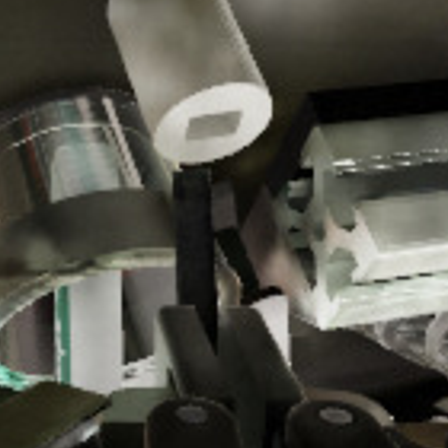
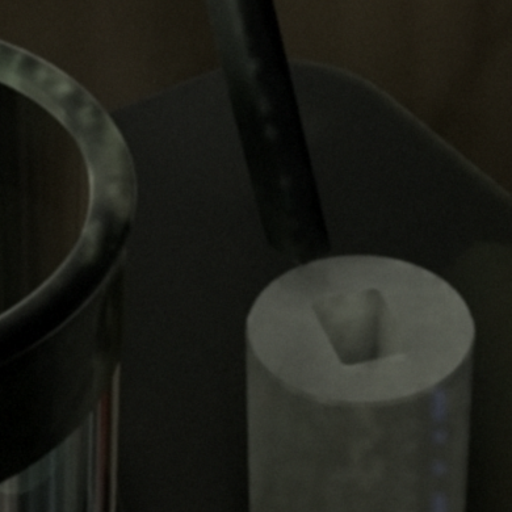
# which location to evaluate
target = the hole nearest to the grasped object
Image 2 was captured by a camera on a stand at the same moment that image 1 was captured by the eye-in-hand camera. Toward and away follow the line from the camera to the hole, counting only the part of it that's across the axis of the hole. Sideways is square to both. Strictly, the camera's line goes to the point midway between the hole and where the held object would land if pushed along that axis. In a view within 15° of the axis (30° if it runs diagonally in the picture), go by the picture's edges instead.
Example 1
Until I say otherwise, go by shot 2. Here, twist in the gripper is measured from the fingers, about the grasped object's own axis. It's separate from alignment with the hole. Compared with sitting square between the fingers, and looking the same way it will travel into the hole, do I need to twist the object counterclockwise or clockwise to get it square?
clockwise
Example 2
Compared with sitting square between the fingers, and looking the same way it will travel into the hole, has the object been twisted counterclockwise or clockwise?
counterclockwise
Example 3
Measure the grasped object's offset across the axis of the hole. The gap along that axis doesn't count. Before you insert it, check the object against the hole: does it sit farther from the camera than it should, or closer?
Farther
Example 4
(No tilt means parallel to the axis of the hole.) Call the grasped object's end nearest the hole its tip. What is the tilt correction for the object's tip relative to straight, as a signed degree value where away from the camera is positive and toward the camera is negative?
+10°
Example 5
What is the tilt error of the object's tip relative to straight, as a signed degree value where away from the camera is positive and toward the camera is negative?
-10°
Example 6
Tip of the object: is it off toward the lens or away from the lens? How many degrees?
Toward the lens, 10°
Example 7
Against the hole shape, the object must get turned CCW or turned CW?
CW
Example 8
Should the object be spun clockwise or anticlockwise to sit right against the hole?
clockwise
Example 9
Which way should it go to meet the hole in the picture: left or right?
Right
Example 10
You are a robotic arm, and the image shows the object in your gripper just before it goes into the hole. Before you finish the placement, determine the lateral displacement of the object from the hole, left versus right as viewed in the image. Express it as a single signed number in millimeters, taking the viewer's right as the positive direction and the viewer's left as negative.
-6.6 mm
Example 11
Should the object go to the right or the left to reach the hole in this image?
The right
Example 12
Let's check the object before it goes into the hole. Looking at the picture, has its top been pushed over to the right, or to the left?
Left
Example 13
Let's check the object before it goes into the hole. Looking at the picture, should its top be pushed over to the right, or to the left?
Right
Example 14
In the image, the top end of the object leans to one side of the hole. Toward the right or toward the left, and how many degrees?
Toward the left, 12°
